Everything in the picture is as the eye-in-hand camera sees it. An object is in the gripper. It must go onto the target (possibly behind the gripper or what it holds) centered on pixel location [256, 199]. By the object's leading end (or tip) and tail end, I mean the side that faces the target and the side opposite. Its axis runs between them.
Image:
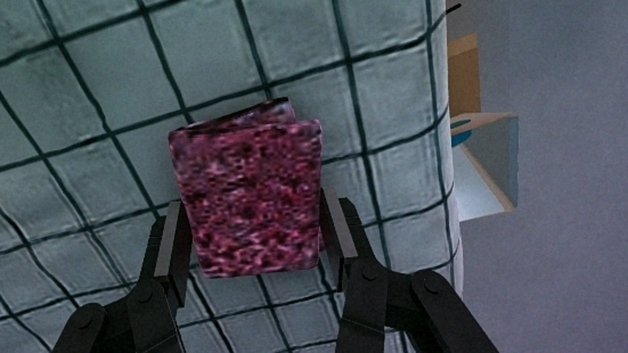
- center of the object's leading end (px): (253, 205)
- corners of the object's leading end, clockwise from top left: (166, 130), (321, 114), (317, 261), (204, 272)
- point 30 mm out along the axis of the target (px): (258, 245)
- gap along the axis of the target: 12.3 mm
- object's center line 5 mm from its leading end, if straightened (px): (253, 213)
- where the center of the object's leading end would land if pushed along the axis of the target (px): (253, 189)

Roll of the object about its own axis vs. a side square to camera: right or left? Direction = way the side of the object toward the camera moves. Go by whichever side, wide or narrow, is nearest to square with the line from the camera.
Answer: left

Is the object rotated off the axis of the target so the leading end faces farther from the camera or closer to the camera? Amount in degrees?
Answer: 8° closer

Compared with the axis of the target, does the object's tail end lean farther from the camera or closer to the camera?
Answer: farther

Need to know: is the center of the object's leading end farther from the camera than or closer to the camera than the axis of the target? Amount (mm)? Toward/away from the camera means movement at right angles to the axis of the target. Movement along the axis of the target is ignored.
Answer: 6.2 mm closer

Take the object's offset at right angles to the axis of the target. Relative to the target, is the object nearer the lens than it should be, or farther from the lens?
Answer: Nearer

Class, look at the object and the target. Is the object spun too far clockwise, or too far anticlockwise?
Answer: clockwise

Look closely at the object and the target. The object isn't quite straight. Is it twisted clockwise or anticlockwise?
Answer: clockwise

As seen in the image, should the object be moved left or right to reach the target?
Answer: Right
